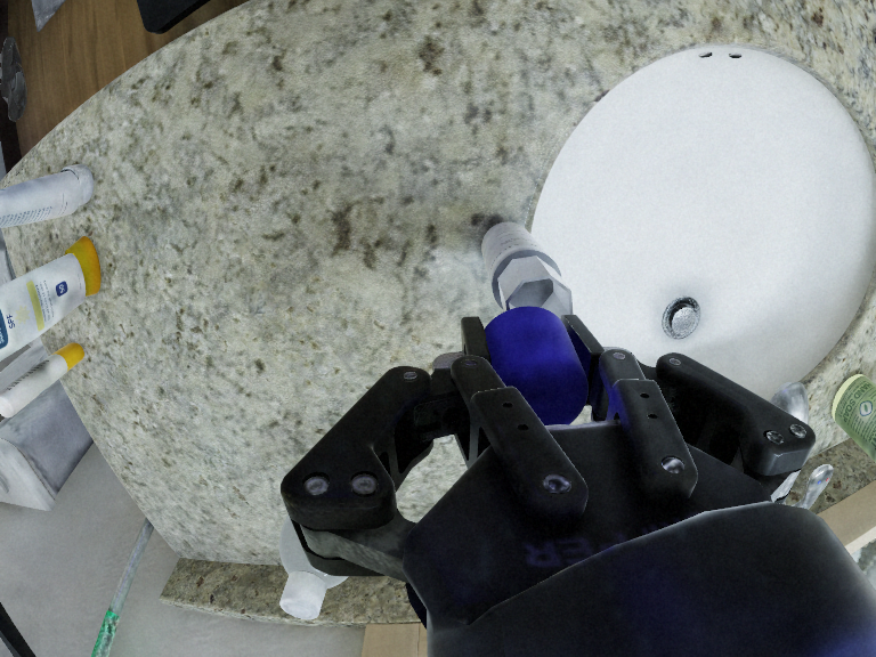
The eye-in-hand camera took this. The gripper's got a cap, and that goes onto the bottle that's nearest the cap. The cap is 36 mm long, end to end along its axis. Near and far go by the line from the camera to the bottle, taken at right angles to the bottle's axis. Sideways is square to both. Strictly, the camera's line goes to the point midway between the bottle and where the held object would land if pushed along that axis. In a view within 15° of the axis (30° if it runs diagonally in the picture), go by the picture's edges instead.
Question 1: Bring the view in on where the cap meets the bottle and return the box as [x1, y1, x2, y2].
[430, 220, 650, 440]
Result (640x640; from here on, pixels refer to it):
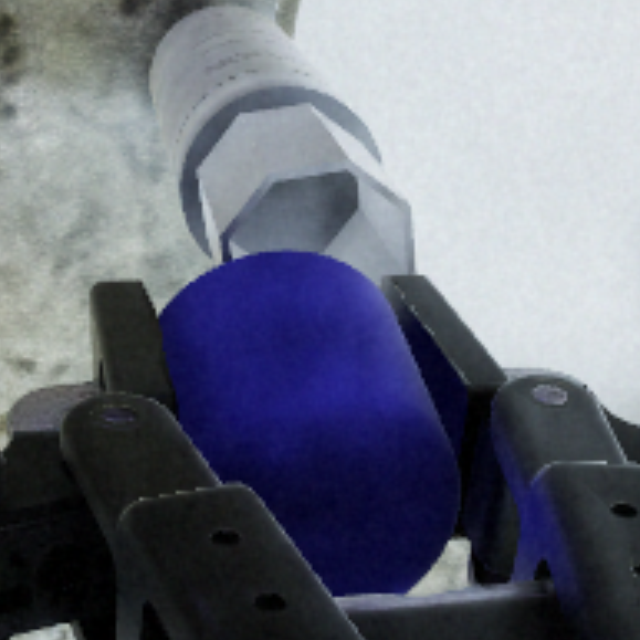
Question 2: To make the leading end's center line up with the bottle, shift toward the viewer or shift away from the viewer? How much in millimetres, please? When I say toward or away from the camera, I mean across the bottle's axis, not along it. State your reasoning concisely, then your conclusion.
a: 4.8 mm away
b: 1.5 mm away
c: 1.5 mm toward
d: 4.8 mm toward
Leading end at (271, 365), bottle at (320, 260)
Gap along the axis ≈ 14.5 mm
Pushed straight on, it lands at (256, 321)
Its miss has a component of 30.2 px away from the viewer
Scale that way ≈ 6.26 px/mm
Offset = 30.2 / 6.26 = 4.8 mm
Answer: d
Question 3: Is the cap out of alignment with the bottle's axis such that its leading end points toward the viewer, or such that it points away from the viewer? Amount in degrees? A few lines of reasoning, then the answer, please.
If it were straight, the cap would be seen about 28° from end-on
It's seen about 37° from end-on
Its back end leans 37 - 28 = 9° away from the viewer, so its leading end points toward the viewer
Answer: toward, 9°
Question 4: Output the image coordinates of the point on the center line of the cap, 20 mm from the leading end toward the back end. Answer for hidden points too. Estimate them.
(299, 460)
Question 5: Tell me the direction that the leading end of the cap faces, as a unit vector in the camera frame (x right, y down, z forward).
[-0.01, -0.55, 0.84]
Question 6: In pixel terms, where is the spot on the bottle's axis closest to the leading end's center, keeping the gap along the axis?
(341, 299)
